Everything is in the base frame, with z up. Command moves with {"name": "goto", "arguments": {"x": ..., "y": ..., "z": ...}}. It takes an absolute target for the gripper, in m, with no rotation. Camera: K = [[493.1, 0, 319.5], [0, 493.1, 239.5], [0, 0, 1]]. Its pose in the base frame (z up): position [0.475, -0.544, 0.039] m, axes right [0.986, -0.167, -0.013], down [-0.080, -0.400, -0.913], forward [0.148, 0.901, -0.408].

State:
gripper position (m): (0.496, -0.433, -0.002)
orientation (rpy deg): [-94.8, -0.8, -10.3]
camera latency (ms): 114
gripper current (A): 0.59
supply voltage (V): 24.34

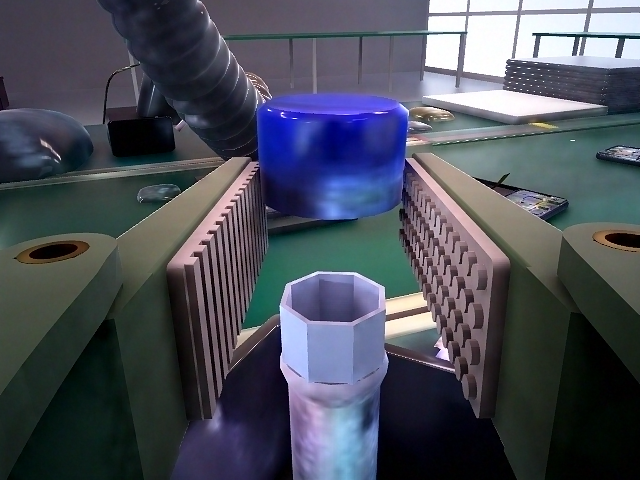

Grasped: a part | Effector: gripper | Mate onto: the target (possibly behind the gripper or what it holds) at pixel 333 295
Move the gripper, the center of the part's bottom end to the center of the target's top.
{"name": "goto", "arguments": {"x": 0.496, "y": -0.435, "z": -0.030}}
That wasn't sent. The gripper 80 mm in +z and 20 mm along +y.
{"name": "goto", "arguments": {"x": 0.496, "y": -0.413, "z": 0.078}}
